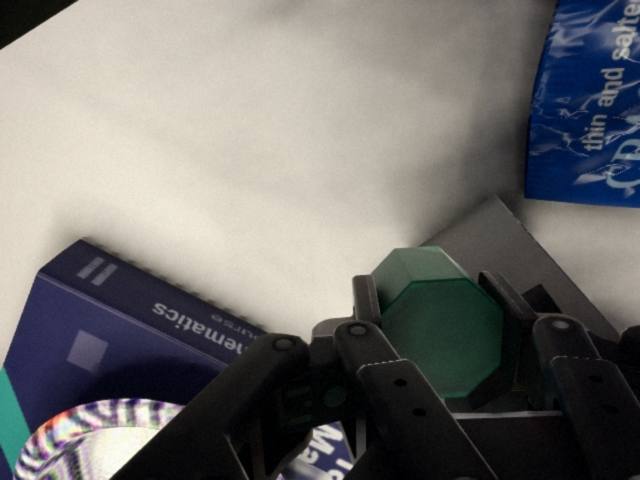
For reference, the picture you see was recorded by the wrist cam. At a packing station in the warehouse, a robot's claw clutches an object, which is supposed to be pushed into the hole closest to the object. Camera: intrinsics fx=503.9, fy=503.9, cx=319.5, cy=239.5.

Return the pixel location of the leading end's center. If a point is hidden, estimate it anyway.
(467, 350)
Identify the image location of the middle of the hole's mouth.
(509, 341)
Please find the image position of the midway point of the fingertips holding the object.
(423, 298)
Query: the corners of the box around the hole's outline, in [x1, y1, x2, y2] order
[449, 282, 590, 411]
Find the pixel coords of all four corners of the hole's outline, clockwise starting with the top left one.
(449, 337), (540, 282), (590, 347), (472, 411)
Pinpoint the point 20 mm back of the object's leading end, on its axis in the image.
(423, 313)
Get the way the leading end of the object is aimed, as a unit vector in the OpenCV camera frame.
[0.75, 0.64, 0.14]
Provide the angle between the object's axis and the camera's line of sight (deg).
62°
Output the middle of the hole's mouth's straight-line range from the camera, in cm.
18.6 cm
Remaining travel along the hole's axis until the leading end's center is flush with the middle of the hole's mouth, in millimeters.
9 mm
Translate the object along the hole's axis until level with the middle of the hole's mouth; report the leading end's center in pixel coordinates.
(482, 369)
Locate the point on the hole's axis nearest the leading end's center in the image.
(494, 322)
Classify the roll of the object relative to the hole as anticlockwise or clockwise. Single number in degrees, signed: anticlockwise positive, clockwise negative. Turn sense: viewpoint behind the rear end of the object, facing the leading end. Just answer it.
8
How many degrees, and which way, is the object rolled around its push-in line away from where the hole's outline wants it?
8° counterclockwise.
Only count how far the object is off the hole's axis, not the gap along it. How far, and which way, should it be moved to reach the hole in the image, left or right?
13 mm right
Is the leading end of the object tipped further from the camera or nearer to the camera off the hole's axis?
Nearer
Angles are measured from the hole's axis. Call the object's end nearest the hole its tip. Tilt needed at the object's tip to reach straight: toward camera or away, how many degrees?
Away, 5°
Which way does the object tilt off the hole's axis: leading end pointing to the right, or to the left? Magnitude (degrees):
Right, 10°
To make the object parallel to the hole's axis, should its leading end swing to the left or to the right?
Left
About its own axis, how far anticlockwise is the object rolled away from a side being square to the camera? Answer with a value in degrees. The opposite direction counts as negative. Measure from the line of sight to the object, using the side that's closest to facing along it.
-9
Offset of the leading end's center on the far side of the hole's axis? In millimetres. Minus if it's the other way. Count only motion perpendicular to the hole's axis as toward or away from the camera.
-4
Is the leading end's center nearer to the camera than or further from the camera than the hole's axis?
Nearer
